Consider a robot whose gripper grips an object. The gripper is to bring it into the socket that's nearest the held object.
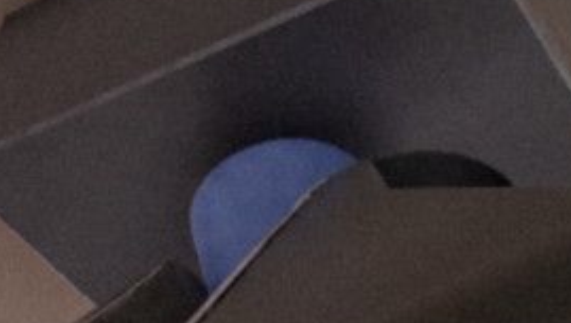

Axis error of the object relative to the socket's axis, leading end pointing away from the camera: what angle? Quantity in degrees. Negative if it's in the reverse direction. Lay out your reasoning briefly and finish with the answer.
If it were straight, the object would be seen about 48° from end-on
It's seen about 41° from end-on
Its back end leans 48 - 41 = 7° toward the camera, so its leading end points away from the camera
So: 7

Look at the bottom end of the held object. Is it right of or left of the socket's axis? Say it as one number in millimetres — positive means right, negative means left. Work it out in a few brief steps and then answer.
Leading end at [283, 212], socket at [427, 219]
Gap along the axis ≈ 4.7 mm
Pushed straight in, it lands at [287, 180]
Its miss has a component of 142.3 px left
Scale that way ≈ 9.25 px/mm
Offset = 142.3 / 9.25 = 15.4 mm
So: -15.4

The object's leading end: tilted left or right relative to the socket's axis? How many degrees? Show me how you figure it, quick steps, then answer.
Leading end at [283, 212]
10 mm back along its center line: [297, 277]
If it were straight, that would be at [274, 286]
The difference has a component of 22.9 px right
At about 10.11 px/mm, that's 22.9 / 10.11 = 2.3 mm
Its back end leans asin(2.3 / 10) = 13° that way, so its leading end points left
So: left, 13 degrees

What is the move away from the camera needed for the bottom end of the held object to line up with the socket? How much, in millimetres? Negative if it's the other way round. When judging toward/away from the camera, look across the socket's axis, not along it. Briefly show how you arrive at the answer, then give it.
Leading end at [283, 212], socket at [427, 219]
Gap along the axis ≈ 4.7 mm
Pushed straight in, it lands at [287, 180]
Its miss has a component of 30.1 px toward the camera
Scale that way ≈ 6.29 px/mm
Offset = 30.1 / 6.29 = 4.8 mm
So: 4.8
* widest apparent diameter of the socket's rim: 194 px
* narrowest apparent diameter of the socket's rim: 129 px
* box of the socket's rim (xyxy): [331, 151, 525, 280]
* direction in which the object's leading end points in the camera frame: [-0.10, -0.60, 0.79]
